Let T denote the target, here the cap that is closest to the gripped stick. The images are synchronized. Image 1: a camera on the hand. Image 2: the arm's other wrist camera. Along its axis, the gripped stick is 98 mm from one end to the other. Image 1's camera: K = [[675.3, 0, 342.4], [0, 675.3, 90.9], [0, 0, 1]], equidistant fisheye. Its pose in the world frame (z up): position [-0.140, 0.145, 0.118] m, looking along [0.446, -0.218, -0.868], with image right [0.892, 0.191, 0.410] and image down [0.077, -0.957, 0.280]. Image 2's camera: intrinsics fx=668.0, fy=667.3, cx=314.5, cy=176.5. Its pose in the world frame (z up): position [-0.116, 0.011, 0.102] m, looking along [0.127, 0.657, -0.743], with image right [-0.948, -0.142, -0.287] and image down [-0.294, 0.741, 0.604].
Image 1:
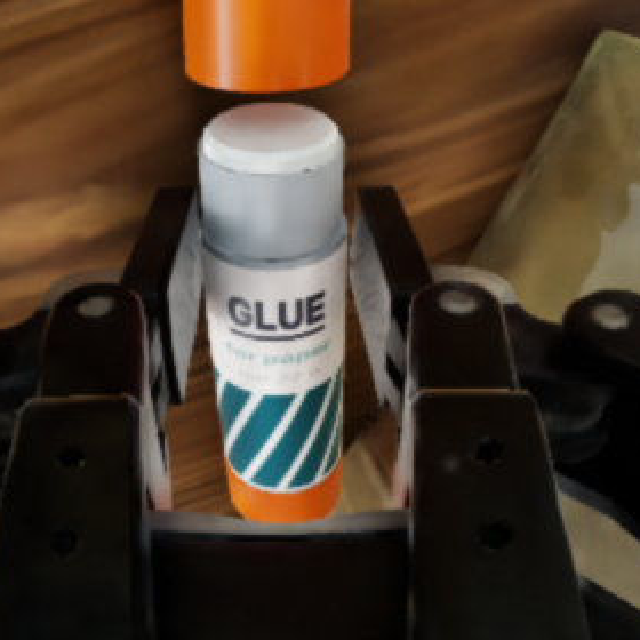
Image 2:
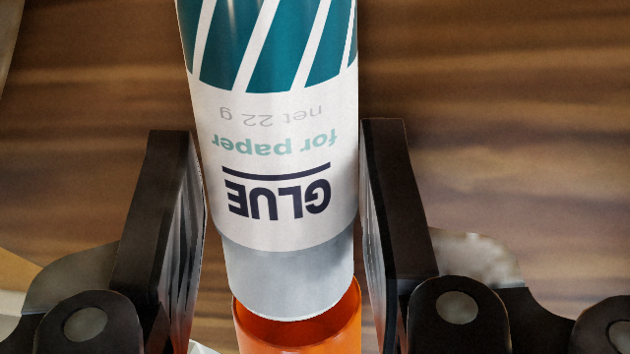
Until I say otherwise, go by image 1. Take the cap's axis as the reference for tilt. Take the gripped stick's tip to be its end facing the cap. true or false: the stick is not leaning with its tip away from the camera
true
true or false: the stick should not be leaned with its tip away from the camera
false
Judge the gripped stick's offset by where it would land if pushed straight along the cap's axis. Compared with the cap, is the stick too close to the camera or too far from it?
Too close
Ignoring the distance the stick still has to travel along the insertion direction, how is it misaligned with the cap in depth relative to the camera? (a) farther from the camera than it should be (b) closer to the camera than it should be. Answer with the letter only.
b
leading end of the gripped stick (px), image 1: (270,124)
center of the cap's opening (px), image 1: (267,67)
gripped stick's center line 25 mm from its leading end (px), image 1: (274,250)
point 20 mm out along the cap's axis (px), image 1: (270,177)
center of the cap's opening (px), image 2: (296,297)
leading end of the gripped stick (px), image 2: (291,282)
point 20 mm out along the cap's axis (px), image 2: (289,226)
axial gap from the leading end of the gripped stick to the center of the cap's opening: 8.7 mm
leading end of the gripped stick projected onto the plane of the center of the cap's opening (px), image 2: (294,310)
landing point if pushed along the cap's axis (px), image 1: (269,74)
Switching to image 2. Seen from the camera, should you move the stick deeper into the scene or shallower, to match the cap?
Deeper
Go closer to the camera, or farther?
Farther.
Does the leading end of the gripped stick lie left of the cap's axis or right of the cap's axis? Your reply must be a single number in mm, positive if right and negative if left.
-0.6
